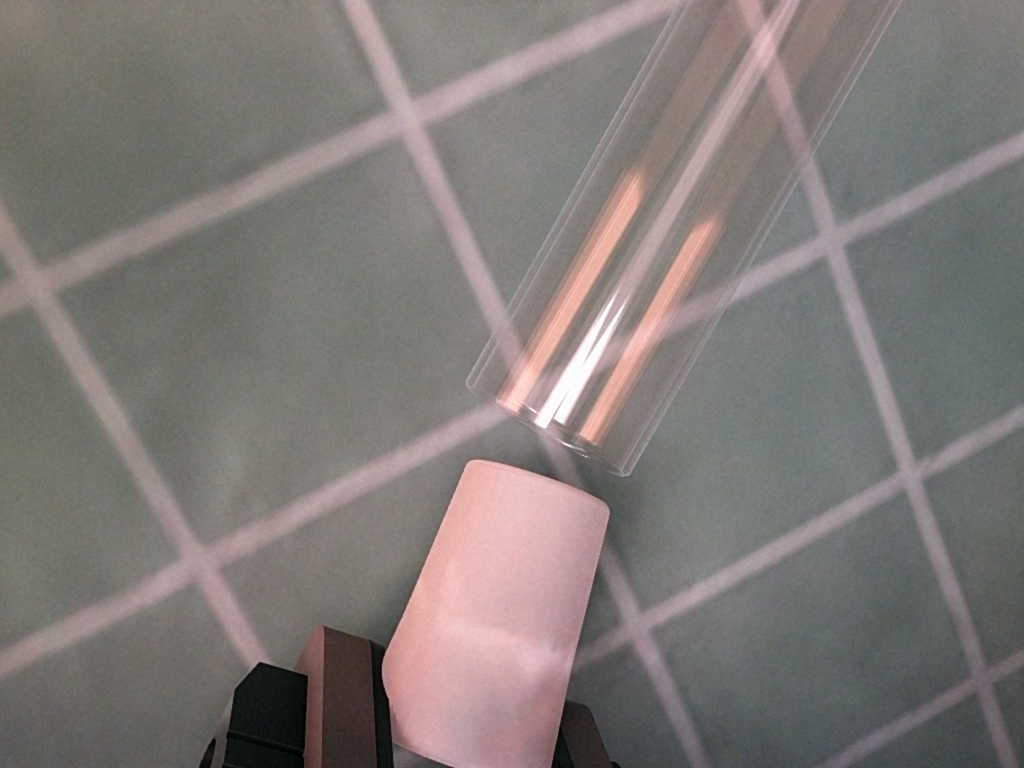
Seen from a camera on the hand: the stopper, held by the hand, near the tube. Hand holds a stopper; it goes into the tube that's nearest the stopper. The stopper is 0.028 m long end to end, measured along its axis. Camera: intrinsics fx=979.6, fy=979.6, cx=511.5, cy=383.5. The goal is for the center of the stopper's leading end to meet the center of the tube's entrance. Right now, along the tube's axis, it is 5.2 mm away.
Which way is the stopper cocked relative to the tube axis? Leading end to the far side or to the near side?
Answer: Far side
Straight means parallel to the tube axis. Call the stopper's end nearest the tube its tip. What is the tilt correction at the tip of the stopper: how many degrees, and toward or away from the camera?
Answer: 14° toward the camera
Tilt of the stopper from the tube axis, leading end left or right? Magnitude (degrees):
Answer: 11° left
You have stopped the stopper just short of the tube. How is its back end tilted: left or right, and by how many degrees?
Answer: Right, 11°
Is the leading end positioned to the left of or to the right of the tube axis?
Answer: Right
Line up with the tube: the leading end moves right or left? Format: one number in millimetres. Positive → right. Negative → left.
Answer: -2.2
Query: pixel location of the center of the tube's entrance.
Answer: x=546, y=429
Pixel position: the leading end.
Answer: x=539, y=483
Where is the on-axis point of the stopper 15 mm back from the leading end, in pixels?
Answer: x=493, y=621
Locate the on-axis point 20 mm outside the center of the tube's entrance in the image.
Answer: x=453, y=592
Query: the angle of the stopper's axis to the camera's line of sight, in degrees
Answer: 84
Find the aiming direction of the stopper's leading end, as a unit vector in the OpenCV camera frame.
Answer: [0.32, -0.93, 0.20]
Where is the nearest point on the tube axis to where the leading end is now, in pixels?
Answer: x=521, y=472
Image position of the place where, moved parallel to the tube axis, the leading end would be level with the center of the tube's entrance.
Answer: x=564, y=439
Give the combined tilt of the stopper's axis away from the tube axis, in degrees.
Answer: 18
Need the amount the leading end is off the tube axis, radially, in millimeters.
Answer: 2.2
